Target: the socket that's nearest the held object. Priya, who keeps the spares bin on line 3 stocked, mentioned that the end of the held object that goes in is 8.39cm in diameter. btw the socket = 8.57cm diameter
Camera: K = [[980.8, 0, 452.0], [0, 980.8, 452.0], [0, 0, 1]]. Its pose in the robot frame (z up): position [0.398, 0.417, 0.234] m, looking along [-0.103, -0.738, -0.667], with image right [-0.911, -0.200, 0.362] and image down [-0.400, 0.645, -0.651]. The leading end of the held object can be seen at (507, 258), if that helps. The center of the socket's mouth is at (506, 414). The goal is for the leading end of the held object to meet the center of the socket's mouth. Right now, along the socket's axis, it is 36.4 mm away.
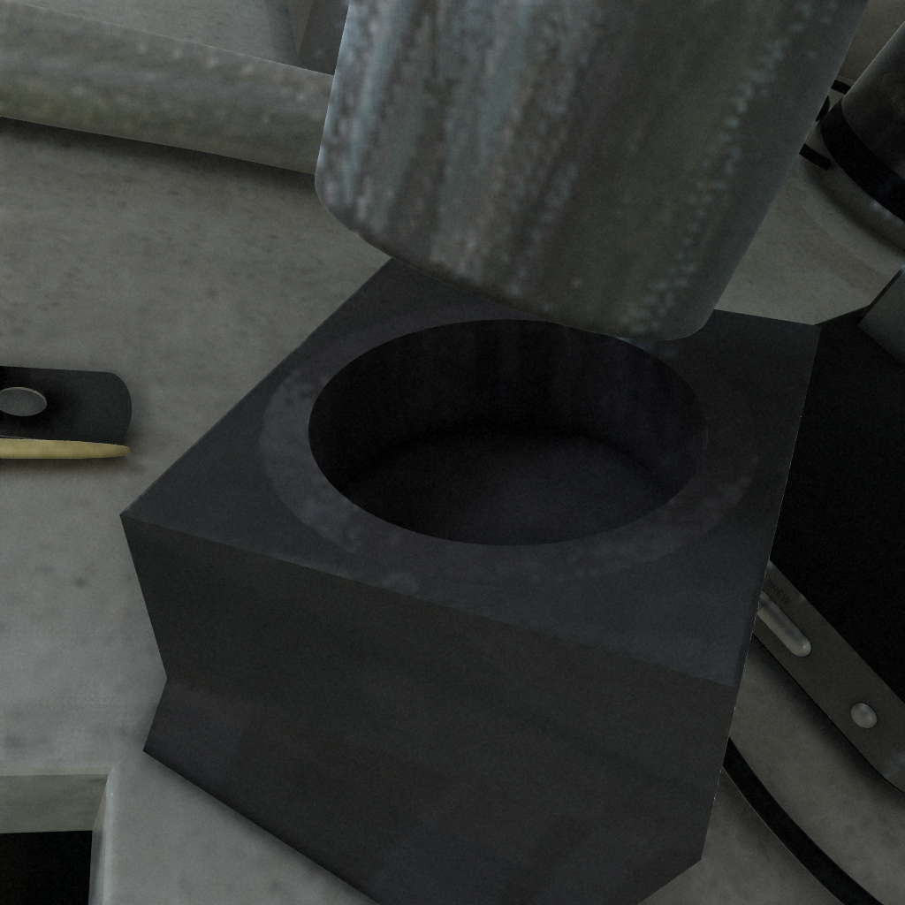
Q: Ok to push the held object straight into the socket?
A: Not yet. Tilt the held object's rear end 20° left and 12° toward the camera, pivoting on its leading end. Move the held object 0.7 mm toward the camera. Then guide it straight in.
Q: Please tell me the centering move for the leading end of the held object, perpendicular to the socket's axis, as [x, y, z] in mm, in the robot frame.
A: [0.0, 0.7, 0.1]
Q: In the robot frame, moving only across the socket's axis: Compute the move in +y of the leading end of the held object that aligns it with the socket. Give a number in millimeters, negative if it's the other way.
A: 0.7
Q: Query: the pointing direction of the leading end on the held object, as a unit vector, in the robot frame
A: [-0.09, 0.33, -0.94]
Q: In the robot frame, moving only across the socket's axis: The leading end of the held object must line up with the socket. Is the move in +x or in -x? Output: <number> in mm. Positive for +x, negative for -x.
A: 0.0
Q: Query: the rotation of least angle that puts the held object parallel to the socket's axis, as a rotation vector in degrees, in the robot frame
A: [-13, 18, 7]
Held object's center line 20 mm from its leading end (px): (544, 158)
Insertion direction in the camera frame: [0.02, 0.81, 0.59]
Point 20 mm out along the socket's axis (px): (507, 333)
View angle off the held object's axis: 78°
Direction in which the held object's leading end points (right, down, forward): [-0.32, 0.86, 0.40]
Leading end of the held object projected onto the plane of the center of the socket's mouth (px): (506, 412)
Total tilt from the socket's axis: 23°
